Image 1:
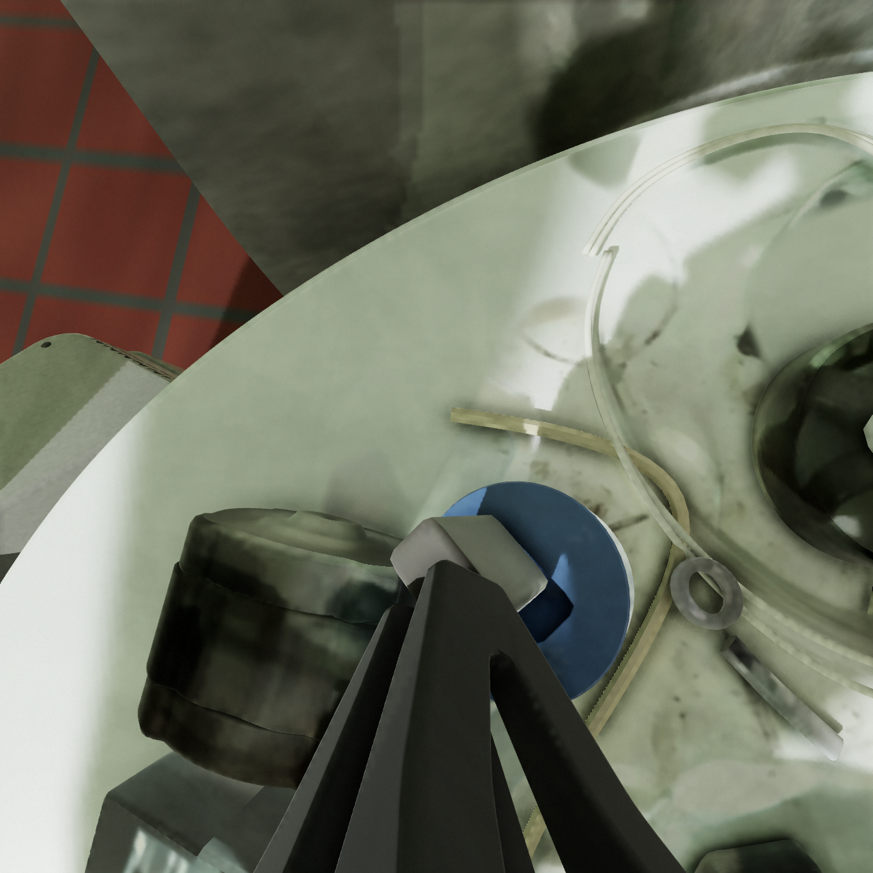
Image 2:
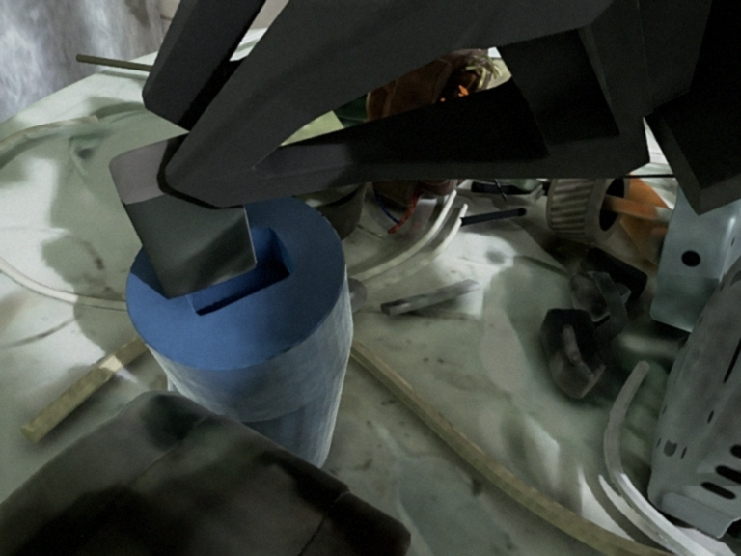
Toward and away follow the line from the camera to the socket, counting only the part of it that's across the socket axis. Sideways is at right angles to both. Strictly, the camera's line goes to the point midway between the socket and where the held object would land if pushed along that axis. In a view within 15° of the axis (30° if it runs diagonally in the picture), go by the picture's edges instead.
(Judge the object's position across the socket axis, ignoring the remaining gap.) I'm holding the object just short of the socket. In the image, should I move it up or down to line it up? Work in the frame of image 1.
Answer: down

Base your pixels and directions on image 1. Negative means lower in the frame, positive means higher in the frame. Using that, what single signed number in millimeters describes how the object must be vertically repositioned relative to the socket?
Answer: -6 mm

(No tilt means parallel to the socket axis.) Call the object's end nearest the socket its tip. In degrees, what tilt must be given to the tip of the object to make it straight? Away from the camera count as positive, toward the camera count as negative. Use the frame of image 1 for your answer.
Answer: +2°

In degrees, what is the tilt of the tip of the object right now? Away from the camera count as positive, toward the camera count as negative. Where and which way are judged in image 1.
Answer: -2°

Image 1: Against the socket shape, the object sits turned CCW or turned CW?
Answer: CW

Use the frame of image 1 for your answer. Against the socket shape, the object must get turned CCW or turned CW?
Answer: CCW

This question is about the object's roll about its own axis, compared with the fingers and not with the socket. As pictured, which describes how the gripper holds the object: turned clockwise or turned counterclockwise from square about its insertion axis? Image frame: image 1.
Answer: It's held turned counterclockwise from square.

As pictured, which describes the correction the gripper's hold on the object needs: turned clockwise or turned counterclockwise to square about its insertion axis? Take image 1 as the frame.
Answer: It needs to be turned clockwise.

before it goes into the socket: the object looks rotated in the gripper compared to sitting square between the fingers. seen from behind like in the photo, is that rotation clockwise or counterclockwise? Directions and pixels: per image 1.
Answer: counterclockwise

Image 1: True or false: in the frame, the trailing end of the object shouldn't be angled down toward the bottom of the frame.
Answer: True

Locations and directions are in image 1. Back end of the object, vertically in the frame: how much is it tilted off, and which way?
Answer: 5°, down

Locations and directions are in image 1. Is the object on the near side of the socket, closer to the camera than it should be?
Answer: No

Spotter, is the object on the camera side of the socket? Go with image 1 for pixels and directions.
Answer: No

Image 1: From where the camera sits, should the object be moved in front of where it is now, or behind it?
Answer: in front
